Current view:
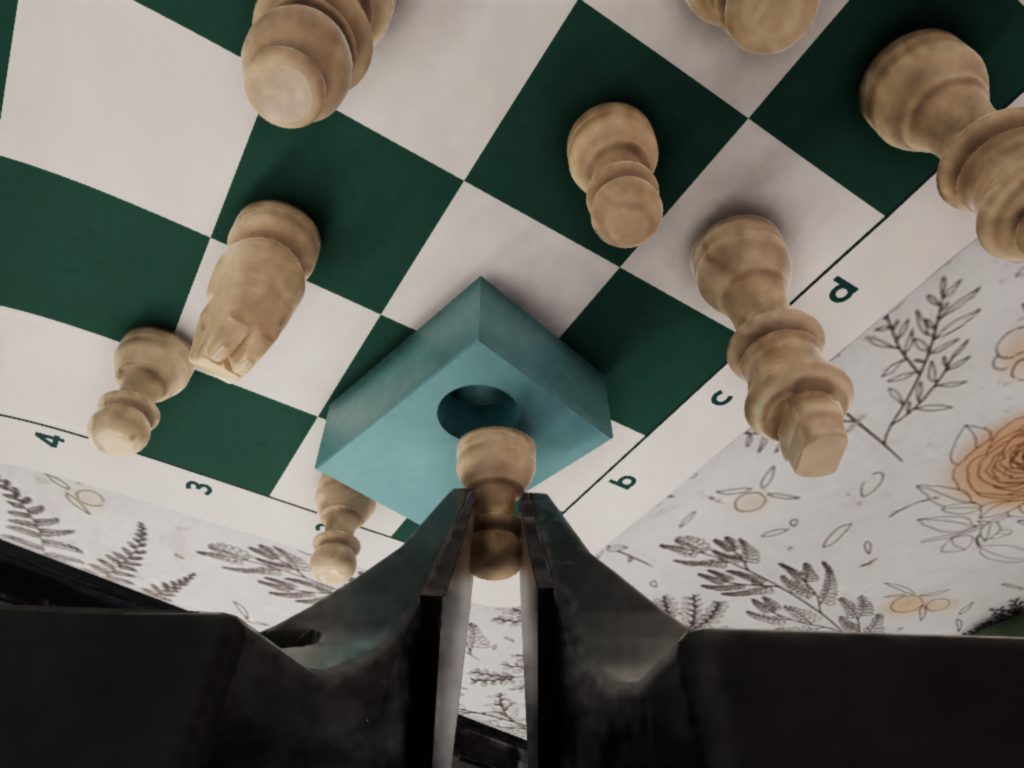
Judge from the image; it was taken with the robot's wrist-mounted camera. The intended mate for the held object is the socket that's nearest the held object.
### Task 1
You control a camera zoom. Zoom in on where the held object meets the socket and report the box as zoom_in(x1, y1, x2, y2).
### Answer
zoom_in(330, 300, 650, 620)
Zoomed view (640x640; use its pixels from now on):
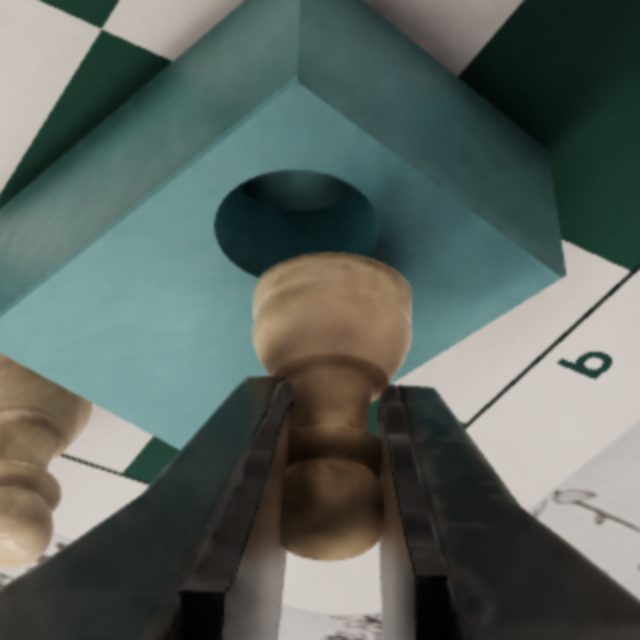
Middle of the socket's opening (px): [296, 229]
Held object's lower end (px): [333, 294]
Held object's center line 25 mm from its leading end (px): [327, 522]
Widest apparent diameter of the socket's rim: 165 px
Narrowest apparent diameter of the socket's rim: 115 px
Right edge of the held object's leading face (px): [412, 296]
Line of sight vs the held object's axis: 57.9°
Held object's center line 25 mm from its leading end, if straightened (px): [331, 500]
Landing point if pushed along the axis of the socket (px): [333, 256]
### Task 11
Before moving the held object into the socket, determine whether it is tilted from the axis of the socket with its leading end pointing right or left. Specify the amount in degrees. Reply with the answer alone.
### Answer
Right, 0.8°
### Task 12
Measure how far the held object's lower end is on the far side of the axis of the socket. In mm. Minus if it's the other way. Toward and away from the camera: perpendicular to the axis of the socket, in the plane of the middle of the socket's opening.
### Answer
4.1
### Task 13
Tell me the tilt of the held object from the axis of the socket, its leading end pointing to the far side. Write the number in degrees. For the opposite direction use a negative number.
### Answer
-9.6
